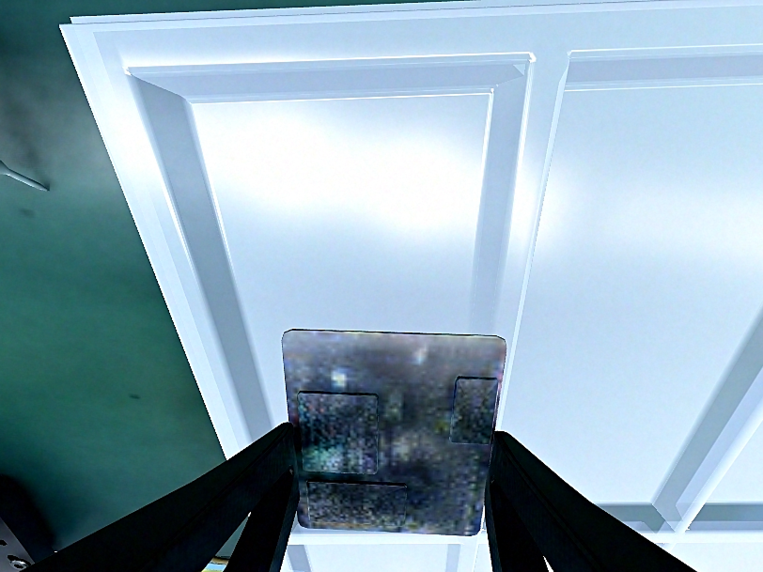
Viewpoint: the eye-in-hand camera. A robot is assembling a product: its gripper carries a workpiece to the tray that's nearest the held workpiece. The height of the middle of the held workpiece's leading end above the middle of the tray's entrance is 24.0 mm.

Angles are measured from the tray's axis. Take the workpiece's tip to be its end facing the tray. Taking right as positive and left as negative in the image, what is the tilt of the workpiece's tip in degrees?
3°
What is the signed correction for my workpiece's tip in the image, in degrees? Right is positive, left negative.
-3°
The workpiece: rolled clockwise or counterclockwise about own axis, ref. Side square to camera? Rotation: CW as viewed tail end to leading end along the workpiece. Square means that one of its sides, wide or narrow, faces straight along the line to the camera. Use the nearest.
Counterclockwise
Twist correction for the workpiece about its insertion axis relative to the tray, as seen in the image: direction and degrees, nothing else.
counterclockwise 3°
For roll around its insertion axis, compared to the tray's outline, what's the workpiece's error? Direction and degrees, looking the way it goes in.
Clockwise 3°
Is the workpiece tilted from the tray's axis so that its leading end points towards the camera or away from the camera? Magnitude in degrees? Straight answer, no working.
Away, 11°
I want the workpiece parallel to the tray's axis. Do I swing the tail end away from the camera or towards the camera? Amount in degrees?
Away, 11°
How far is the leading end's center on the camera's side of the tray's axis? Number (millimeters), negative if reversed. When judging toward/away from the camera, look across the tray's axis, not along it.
-1
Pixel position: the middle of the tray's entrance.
(357, 388)
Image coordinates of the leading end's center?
(390, 442)
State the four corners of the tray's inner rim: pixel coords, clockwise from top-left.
(128, 72), (532, 57), (464, 535), (279, 535)
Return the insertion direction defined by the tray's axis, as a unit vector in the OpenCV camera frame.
[0.01, -0.52, 0.85]
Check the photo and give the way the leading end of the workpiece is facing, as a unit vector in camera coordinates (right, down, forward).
[0.04, -0.34, 0.94]
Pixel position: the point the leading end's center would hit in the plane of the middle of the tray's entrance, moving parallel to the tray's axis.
(391, 392)
